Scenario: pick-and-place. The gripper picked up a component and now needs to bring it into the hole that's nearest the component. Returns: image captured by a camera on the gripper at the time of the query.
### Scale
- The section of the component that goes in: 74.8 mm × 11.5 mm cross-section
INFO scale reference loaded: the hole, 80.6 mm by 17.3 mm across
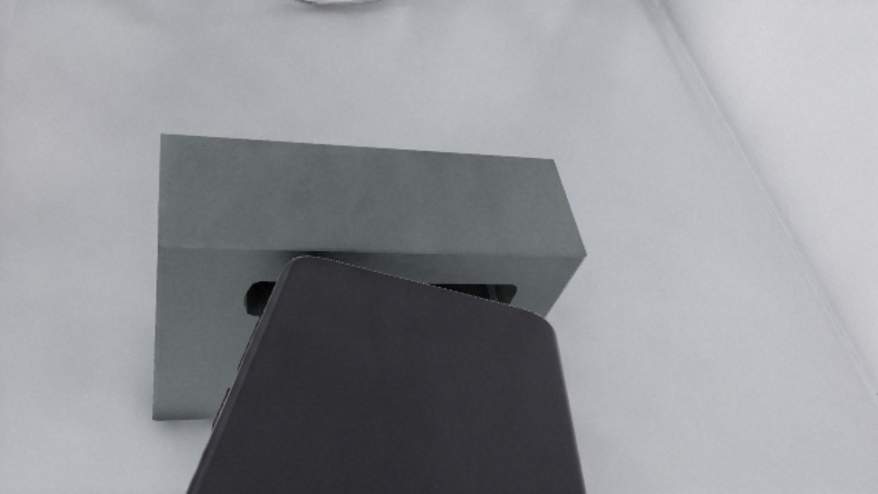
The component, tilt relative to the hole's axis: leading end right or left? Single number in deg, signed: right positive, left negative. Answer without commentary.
9

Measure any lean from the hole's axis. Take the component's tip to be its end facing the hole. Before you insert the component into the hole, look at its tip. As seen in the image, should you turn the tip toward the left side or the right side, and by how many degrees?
The left side, 9 degrees

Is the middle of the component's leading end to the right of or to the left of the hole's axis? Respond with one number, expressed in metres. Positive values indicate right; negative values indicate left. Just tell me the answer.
0.0097

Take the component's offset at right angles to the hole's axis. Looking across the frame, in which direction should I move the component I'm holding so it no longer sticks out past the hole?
To the left.

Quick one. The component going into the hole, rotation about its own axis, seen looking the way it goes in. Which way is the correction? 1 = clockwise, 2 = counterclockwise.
2

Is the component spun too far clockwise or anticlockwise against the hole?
clockwise

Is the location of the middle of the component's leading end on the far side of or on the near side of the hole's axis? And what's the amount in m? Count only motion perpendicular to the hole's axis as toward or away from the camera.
0.0150 m to the near side

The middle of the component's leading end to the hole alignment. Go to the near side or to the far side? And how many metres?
0.0150 m to the far side

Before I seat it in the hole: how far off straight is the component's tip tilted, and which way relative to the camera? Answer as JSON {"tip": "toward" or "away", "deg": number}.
{"tip": "away", "deg": 29}
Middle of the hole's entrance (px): (384, 300)
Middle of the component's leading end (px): (419, 297)
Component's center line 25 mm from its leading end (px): (414, 346)
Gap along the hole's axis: 0.0108 m
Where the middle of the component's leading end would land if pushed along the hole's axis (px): (413, 265)
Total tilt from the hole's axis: 30°
